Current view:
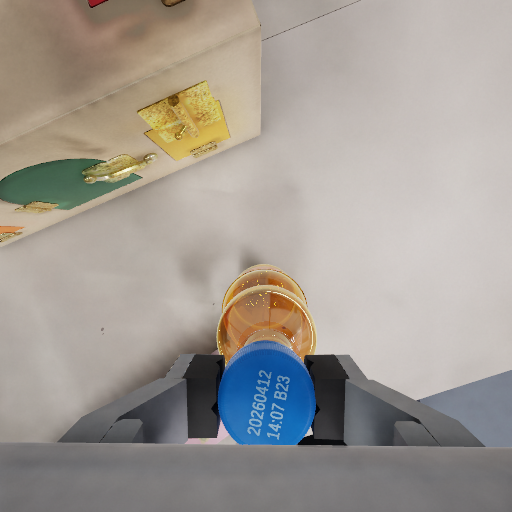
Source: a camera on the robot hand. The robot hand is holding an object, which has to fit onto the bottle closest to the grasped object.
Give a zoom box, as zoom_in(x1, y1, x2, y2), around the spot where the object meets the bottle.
zoom_in(140, 280, 350, 490)
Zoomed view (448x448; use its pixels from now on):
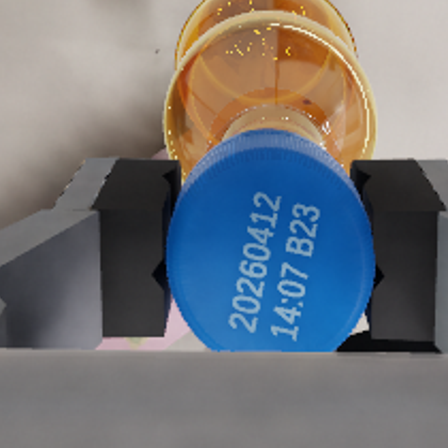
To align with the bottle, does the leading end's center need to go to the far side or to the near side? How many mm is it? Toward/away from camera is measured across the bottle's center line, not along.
11.4 mm to the far side
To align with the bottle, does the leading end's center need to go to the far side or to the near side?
far side
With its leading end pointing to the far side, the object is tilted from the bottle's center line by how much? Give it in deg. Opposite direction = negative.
13.0
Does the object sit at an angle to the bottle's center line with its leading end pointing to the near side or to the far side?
far side
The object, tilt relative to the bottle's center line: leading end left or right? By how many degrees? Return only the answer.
0.0°
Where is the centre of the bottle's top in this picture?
[273, 182]
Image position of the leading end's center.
[268, 221]
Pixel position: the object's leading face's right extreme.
[359, 217]
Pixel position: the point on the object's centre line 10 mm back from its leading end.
[269, 248]
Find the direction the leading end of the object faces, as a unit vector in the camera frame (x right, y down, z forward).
[0.03, 0.13, 0.99]
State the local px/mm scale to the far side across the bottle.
4.4
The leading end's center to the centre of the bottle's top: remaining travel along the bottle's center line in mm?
32.0 mm
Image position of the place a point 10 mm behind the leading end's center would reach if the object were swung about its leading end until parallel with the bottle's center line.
[270, 265]
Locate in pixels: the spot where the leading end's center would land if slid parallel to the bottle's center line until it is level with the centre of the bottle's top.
[264, 131]
